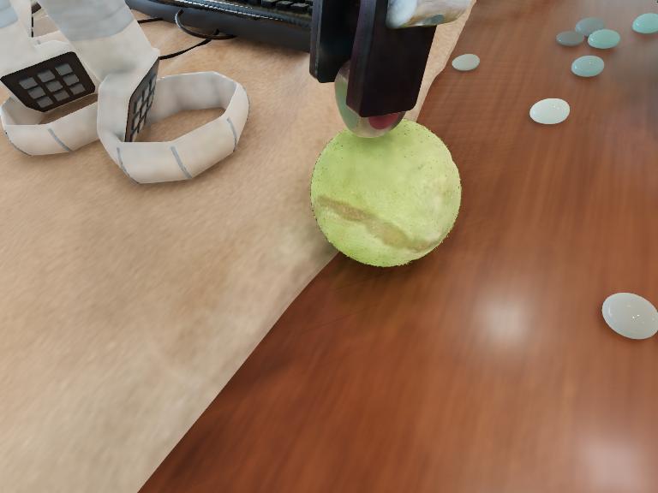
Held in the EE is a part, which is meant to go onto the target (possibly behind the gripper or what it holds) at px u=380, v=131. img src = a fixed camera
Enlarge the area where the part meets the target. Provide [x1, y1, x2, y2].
[340, 80, 440, 180]
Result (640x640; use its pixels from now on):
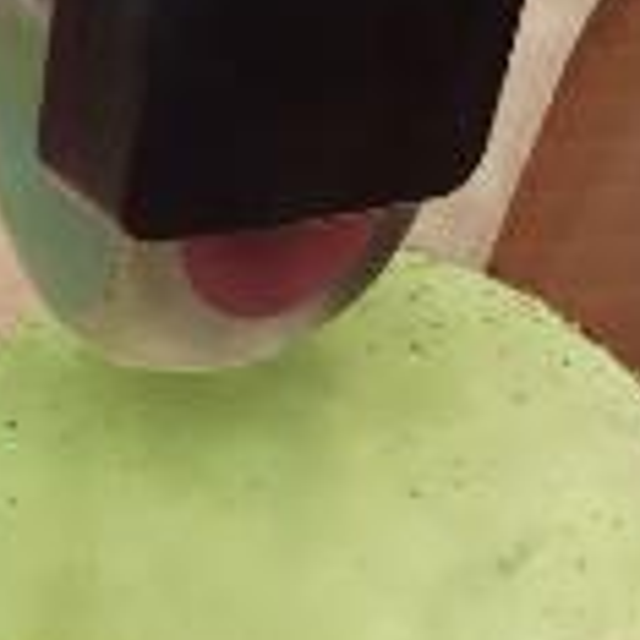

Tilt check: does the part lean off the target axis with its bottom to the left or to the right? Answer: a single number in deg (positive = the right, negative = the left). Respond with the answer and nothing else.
0.8

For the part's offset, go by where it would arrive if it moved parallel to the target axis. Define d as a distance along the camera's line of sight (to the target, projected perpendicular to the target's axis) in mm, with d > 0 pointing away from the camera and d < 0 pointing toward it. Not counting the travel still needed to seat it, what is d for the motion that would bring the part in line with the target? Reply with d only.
1.9

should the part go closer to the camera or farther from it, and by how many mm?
farther from the camera, 1.9 mm

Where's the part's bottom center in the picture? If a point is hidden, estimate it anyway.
(195, 266)

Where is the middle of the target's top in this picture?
(254, 331)

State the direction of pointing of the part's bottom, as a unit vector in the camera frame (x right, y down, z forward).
[0.15, 0.61, 0.78]

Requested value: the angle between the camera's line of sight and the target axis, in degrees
55.1°

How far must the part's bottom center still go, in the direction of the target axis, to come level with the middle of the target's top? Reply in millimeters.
5.9 mm

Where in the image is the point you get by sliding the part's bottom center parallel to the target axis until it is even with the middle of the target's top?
(200, 355)

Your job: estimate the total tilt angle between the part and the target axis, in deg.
0.9°
